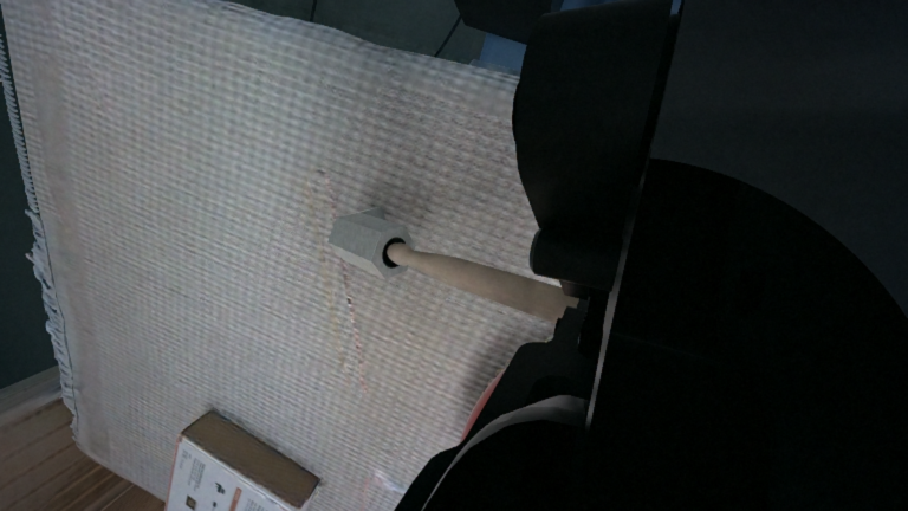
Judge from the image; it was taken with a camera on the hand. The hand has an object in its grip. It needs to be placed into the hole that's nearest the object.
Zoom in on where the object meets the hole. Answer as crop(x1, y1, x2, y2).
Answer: crop(340, 180, 470, 310)
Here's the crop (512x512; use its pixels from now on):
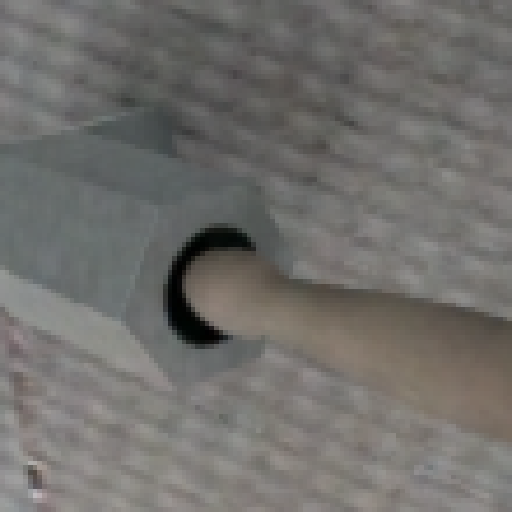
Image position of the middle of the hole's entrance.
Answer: [214, 287]
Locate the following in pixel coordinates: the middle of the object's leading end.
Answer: [194, 276]
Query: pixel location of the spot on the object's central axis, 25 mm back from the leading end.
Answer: [305, 313]
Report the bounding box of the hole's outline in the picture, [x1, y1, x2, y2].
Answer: [167, 230, 258, 343]
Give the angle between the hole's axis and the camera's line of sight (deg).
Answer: 43
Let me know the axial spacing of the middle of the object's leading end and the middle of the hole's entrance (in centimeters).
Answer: 0.08
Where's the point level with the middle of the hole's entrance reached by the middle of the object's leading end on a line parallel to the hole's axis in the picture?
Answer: [191, 275]
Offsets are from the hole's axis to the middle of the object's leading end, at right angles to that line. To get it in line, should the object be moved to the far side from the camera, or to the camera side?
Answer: To the far side from the camera, 5.5 mm.
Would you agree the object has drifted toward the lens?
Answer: Yes
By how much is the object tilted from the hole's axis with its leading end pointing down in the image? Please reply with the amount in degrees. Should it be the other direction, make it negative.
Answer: +2
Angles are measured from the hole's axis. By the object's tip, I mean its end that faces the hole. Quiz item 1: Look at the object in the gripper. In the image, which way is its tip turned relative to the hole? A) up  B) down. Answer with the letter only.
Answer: B
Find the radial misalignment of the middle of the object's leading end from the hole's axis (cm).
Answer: 0.55
